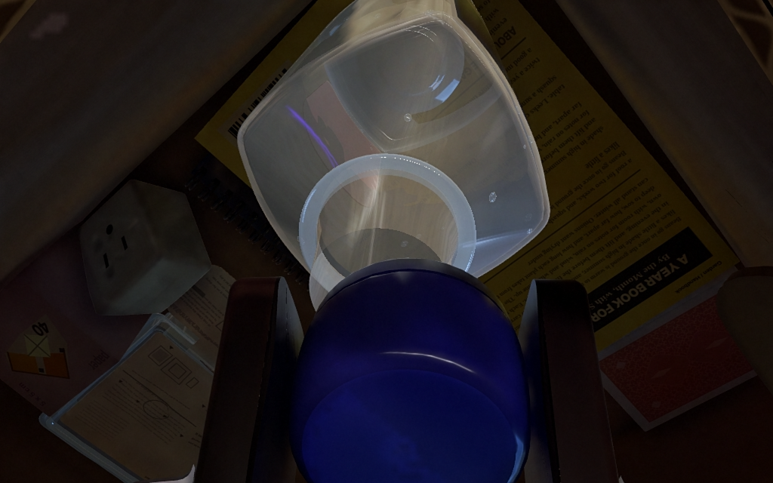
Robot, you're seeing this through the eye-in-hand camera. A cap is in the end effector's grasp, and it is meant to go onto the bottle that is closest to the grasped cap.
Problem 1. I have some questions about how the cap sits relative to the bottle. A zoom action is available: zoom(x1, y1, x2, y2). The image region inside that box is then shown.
zoom(200, 83, 600, 483)
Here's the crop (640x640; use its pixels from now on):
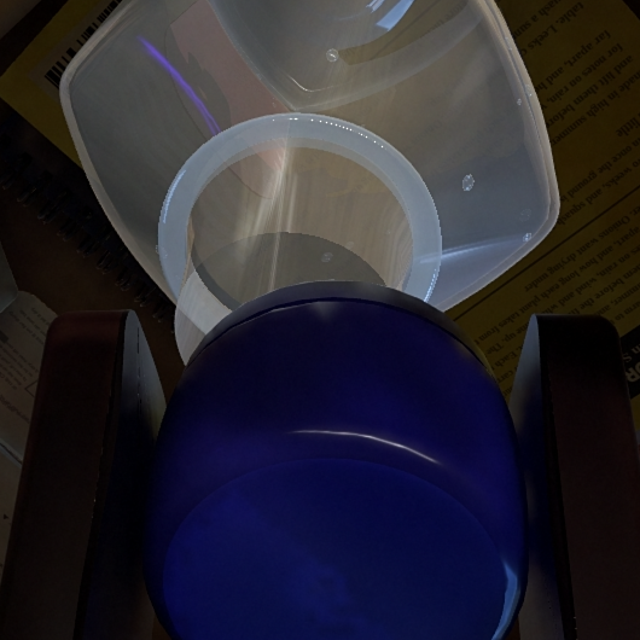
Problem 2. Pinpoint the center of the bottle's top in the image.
(287, 334)
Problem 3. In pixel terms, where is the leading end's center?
(338, 416)
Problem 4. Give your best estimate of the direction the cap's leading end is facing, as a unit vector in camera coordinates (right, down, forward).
[0.05, -0.45, 0.89]
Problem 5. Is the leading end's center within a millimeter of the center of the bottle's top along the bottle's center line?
no
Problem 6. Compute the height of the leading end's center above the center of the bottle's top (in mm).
10 mm
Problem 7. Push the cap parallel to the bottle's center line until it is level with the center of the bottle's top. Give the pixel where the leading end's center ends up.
(341, 356)
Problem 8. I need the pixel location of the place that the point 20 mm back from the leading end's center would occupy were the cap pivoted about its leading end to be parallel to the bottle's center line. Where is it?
(330, 576)
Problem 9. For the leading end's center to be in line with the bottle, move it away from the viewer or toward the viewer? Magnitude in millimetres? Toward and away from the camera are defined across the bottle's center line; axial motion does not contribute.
toward, 2 mm
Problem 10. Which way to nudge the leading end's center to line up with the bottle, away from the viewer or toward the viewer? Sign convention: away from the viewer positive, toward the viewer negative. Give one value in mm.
-2
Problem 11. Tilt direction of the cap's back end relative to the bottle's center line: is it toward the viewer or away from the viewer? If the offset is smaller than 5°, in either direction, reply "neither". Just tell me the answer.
neither
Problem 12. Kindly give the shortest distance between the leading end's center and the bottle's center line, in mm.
6 mm
